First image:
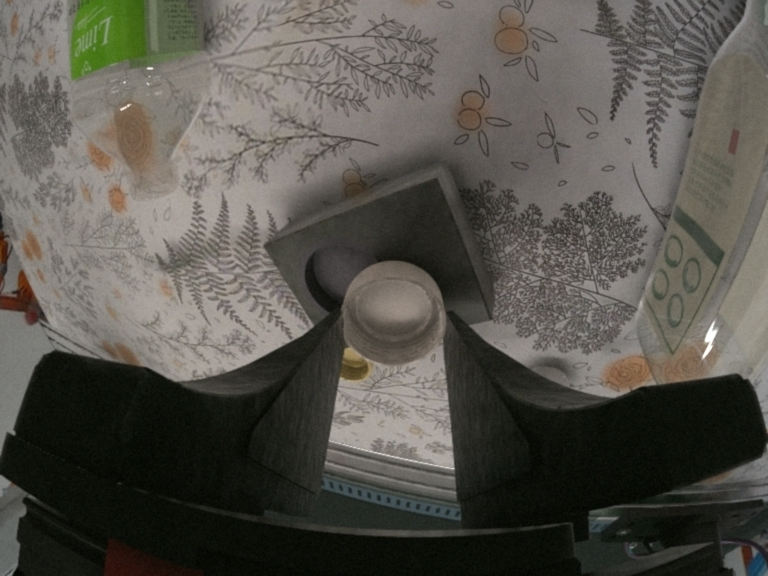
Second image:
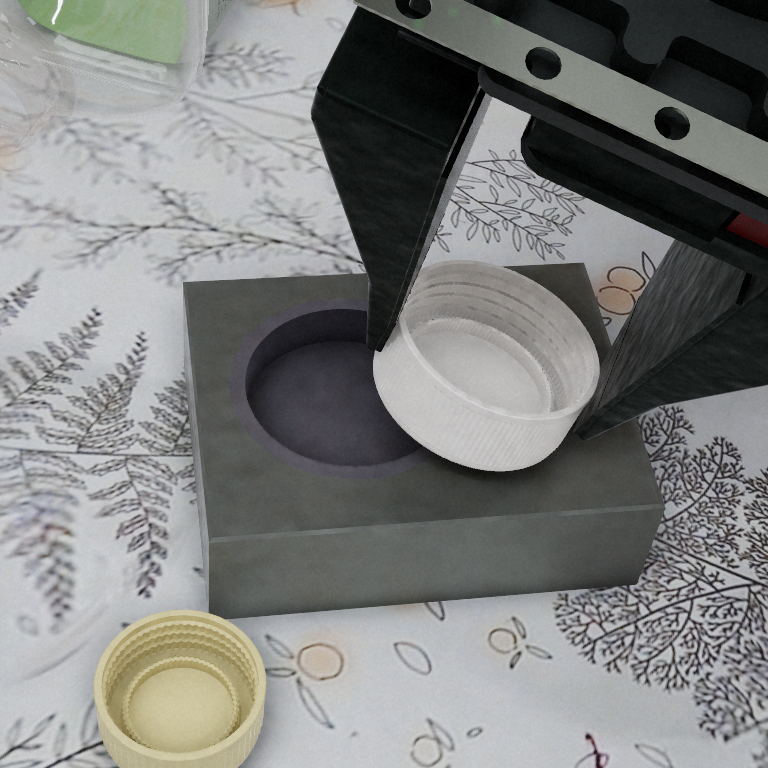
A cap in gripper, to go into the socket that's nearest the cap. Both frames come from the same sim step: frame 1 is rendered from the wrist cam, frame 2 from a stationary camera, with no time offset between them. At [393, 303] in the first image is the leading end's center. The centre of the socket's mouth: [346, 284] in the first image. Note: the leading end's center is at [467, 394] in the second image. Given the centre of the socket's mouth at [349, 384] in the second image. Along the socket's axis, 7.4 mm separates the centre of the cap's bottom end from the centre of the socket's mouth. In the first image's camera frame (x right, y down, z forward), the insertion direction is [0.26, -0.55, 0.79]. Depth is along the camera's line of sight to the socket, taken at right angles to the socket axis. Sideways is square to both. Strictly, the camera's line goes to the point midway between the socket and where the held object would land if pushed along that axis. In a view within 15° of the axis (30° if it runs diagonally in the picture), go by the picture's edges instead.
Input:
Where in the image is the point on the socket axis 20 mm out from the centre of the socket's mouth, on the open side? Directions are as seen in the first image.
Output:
[329, 311]
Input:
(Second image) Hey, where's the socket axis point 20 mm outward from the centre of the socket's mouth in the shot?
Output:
[356, 315]
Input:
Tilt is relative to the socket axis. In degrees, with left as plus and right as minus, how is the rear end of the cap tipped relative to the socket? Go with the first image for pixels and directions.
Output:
-9°
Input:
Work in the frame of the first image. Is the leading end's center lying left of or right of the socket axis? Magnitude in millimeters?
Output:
right, 22 mm
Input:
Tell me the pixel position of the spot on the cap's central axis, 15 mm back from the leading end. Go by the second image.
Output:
[497, 341]
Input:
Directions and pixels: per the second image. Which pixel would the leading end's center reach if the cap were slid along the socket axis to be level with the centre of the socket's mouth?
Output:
[462, 419]
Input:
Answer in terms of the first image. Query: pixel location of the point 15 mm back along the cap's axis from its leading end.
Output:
[393, 323]
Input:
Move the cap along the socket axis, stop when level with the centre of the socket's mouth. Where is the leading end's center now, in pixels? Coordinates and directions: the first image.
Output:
[397, 293]
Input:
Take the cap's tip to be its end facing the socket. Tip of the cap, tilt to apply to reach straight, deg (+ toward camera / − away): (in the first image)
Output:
12°
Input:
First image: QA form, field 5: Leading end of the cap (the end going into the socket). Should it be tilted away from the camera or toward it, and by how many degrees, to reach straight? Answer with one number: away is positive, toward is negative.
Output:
-12°
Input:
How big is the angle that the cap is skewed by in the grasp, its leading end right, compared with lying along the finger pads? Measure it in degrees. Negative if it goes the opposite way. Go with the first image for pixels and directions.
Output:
0
